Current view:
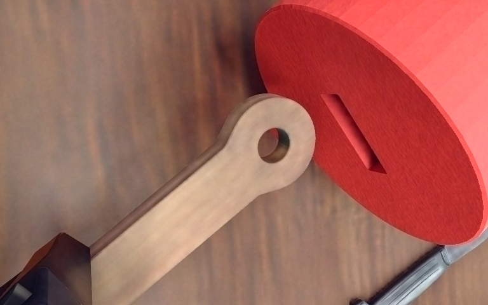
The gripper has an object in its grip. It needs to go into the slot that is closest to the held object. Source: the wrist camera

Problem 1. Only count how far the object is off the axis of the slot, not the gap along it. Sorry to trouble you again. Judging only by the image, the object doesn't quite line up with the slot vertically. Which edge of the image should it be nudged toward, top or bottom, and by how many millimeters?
Bottom, 13.3 mm
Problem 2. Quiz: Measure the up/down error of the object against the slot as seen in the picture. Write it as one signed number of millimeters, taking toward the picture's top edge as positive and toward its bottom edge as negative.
+13.3 mm
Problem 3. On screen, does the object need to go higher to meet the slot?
No
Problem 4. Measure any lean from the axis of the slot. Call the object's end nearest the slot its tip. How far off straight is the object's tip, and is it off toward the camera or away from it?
3.6°, toward the camera
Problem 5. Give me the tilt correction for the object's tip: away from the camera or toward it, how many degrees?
Away from the camera, 3.6°
